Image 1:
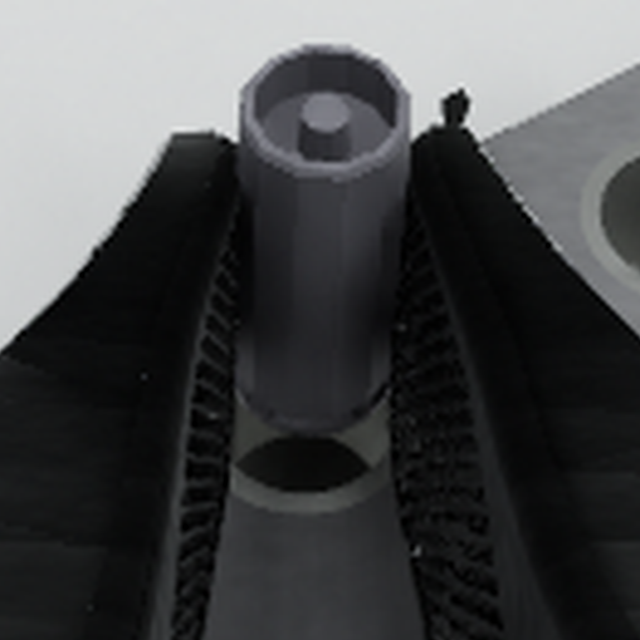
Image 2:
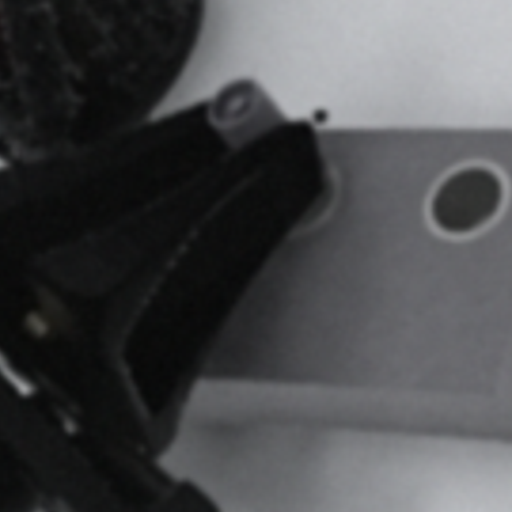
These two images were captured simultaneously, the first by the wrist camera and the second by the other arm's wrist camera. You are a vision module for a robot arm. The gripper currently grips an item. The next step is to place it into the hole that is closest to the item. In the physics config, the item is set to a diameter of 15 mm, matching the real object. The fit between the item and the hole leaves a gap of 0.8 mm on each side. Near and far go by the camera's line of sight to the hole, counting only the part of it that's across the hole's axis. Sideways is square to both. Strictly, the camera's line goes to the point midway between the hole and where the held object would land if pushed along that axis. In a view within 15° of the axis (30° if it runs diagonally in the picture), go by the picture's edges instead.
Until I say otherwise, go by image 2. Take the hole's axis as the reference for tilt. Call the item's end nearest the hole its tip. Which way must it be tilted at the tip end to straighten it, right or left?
right

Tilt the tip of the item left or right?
Right

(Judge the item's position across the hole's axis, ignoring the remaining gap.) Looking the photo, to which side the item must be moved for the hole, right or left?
Left

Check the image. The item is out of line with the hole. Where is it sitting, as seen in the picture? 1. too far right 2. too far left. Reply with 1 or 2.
1
